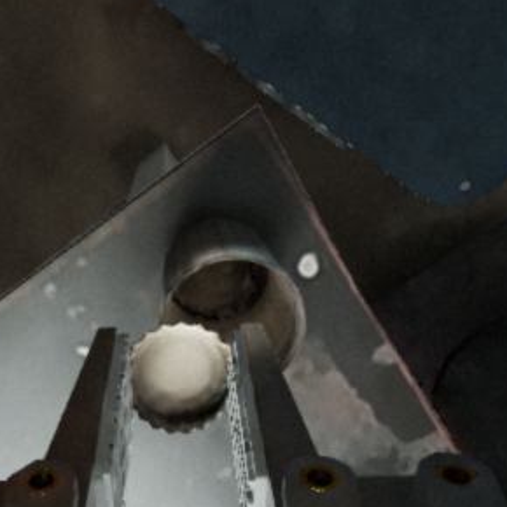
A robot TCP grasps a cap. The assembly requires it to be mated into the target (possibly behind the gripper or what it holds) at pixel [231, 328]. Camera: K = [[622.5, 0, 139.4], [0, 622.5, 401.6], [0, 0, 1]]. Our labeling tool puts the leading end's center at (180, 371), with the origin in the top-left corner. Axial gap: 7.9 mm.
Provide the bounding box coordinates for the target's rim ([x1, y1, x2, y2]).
[160, 258, 304, 392]

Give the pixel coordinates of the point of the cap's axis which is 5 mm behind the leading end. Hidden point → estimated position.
(180, 379)

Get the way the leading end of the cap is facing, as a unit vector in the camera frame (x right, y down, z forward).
[0.06, -0.40, 0.92]

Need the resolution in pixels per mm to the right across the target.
3.9

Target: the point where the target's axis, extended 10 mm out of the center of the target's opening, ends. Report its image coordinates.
(235, 343)

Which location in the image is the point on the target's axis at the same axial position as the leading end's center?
(234, 340)

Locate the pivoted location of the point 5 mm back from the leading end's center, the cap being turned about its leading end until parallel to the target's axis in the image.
(180, 380)

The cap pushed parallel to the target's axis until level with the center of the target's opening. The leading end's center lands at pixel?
(179, 359)

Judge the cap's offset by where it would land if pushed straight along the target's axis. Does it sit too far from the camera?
Yes.

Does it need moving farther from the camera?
No.

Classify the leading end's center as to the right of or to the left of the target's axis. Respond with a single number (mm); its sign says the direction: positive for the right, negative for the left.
-14.4

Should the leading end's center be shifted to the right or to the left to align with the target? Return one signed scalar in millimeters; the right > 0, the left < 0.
14.4

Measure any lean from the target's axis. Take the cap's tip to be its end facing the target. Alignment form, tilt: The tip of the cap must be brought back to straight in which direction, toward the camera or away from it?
The tip must be brought back 4° toward the camera.

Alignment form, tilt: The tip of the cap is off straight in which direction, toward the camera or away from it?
The tip is off straight by 4° away from the camera.
